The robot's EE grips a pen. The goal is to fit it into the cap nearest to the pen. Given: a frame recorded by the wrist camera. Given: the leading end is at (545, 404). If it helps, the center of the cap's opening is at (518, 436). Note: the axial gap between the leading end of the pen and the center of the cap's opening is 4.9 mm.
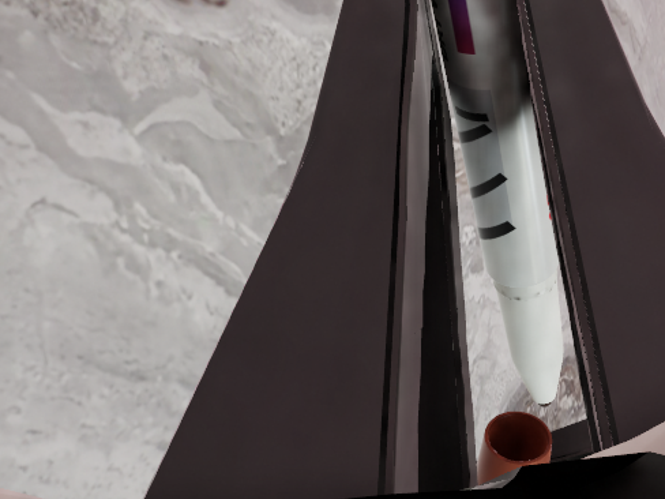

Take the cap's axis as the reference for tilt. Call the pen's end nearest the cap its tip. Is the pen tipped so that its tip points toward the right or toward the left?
Its tip points toward the right.
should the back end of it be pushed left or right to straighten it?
right
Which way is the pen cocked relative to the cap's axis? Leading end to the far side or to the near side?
Far side
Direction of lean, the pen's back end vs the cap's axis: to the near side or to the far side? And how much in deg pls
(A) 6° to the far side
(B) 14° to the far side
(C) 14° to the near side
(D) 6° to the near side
D
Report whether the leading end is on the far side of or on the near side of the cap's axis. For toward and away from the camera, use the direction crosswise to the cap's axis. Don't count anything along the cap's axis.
Far side
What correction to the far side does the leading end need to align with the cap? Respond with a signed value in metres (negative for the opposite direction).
-0.0034
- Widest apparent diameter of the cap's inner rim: 60 px
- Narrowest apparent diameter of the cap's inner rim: 46 px
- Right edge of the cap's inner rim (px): (548, 443)
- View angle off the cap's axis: 40°
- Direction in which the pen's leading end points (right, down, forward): [0.09, 0.63, 0.77]
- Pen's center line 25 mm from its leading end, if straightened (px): (570, 287)
